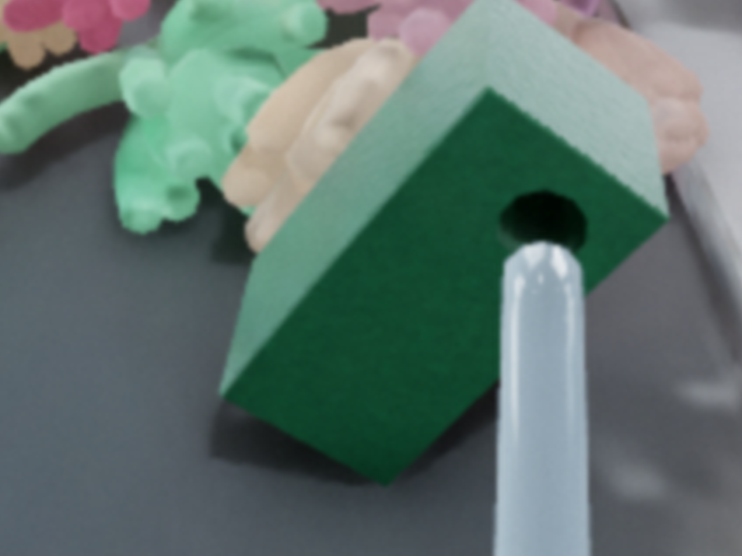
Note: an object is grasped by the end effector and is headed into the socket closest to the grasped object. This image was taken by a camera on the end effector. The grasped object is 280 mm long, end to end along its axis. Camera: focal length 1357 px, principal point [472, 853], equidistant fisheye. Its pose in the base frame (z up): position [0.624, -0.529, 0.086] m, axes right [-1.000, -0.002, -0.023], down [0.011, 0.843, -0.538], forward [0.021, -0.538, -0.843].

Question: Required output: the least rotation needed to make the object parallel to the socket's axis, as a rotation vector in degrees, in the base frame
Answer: [6, 0, 1]
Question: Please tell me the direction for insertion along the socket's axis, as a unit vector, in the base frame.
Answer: [-0.02, -1.00, 0.00]
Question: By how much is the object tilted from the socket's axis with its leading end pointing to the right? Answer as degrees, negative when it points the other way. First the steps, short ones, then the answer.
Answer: Leading end at [542, 258]
20 mm back along its center line: [542, 415]
If it were straight, that would be at [546, 396]
The difference has a component of 4.4 px to the left
At about 12.98 px/mm, that's 4.4 / 12.98 = 0.3 mm
Its rear end leans asin(0.3 / 20) = 1° that way, so its leading end points to the right
Final answer: +1
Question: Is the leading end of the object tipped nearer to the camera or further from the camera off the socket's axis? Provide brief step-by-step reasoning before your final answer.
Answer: If it were straight, the object would be seen about 32° from end-on
It's seen about 38° from end-on
Its rear end leans 38 - 32 = 6° further from the camera, so its leading end points nearer to the camera
Final answer: nearer
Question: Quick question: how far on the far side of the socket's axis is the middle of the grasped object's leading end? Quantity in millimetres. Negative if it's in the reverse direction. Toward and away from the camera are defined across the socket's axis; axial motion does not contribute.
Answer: +0.8
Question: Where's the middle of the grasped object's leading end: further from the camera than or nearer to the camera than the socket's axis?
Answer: further
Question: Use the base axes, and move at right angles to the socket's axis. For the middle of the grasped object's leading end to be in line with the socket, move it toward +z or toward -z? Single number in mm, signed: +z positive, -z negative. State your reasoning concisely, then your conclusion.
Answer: Move to the right ≈ 0.2 mm, along [-1.00, 0.02, 0.04]
Move further from the camera ≈ -0.8 mm, along [-0.04, 0.00, -1.00]
z: 0.2 × 0.04 + -0.8 × -1.0 = 0.8 mm
Final answer: +0.8
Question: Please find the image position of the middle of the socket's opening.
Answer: [542, 228]
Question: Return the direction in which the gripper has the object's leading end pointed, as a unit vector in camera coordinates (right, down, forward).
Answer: [0.03, -0.89, 0.45]
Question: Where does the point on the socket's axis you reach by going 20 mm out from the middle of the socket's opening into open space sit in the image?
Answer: [547, 358]
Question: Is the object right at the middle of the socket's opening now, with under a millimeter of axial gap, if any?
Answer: no
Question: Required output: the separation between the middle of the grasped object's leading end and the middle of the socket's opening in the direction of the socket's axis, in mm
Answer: 3.8 mm
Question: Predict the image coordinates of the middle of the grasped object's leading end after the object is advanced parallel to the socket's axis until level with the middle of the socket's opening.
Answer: [541, 236]
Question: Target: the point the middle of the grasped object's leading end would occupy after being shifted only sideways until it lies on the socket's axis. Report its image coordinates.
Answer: [543, 250]
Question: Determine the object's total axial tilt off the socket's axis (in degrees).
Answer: 6°
